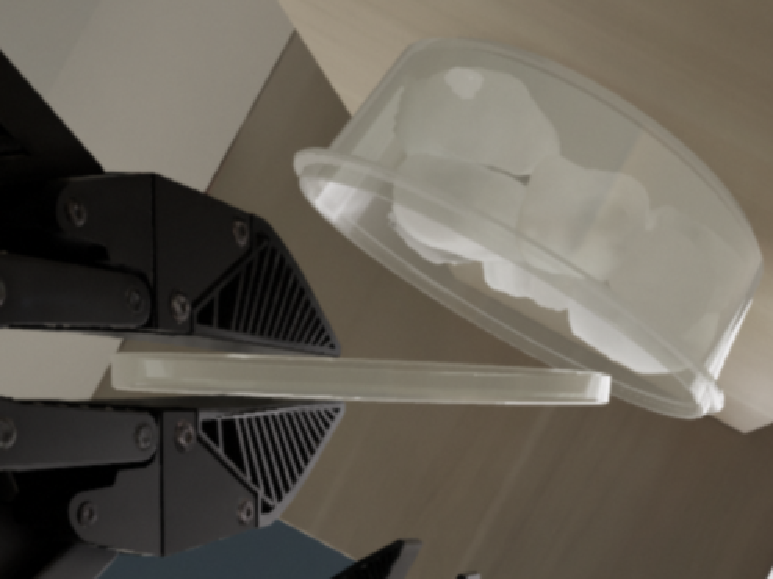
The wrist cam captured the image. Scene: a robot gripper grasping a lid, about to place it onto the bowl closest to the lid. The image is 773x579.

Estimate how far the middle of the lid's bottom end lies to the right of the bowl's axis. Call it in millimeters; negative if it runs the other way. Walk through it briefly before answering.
Leading end at [380, 366], bowl at [507, 312]
Gap along the axis ≈ 35.9 mm
Pushed straight on, it lands at [431, 272]
Its miss has a component of 86.7 px left
Scale that way ≈ 3.07 px/mm
Offset = 86.7 / 3.07 = 28.2 mm
=> -28.2
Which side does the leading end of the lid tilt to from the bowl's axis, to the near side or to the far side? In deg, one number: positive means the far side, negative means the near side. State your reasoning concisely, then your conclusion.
If it were straight, the lid would be seen about 89° from end-on
It's seen about 89° from end-on
Its back end leans 89 - 89 = 0°
=> 0
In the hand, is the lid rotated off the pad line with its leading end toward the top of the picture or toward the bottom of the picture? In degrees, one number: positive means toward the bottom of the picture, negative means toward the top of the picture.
-90
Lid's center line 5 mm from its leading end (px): [380, 381]
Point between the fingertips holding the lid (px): [290, 375]
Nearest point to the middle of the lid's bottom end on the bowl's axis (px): [456, 407]
